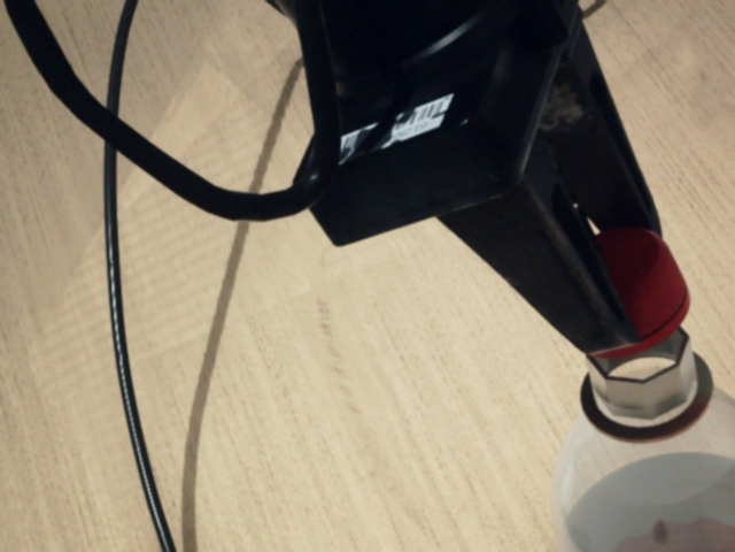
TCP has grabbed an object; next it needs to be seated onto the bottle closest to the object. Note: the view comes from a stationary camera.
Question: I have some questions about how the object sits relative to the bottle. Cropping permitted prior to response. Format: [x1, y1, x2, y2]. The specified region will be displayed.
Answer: [545, 250, 735, 440]
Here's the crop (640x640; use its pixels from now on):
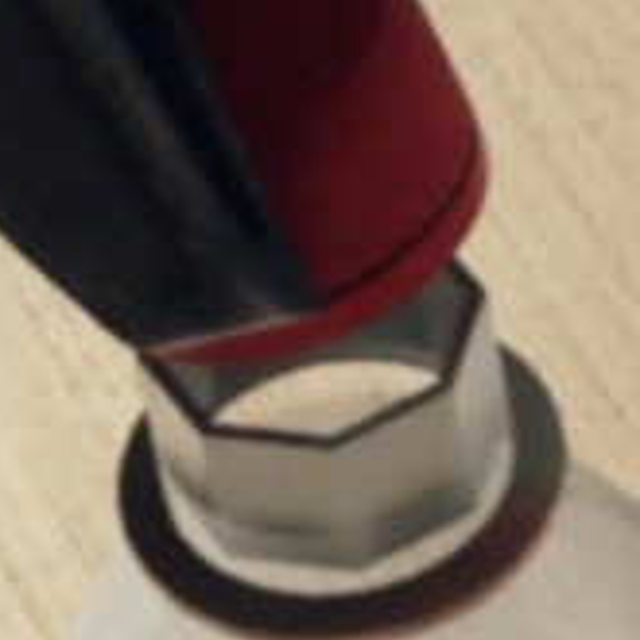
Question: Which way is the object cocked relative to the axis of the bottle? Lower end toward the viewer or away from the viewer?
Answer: Toward
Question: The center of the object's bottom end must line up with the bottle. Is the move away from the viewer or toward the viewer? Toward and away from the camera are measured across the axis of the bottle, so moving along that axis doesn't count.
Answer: Toward
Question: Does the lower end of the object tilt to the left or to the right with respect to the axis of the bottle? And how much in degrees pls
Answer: Right, 10 degrees
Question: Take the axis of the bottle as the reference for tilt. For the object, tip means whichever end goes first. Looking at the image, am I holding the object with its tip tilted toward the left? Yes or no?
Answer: No
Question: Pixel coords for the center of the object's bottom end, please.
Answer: x=286, y=217
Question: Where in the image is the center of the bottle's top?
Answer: x=309, y=322
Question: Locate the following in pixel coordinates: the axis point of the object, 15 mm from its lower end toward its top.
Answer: x=217, y=66
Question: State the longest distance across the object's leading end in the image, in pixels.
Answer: 426 px
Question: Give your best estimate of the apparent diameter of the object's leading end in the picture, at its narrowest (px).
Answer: 258 px
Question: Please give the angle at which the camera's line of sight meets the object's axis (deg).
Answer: 52 degrees
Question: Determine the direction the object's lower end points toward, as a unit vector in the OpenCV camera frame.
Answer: [0.40, 0.73, 0.55]
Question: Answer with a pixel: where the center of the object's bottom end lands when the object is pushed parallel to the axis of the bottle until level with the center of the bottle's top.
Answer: x=296, y=266
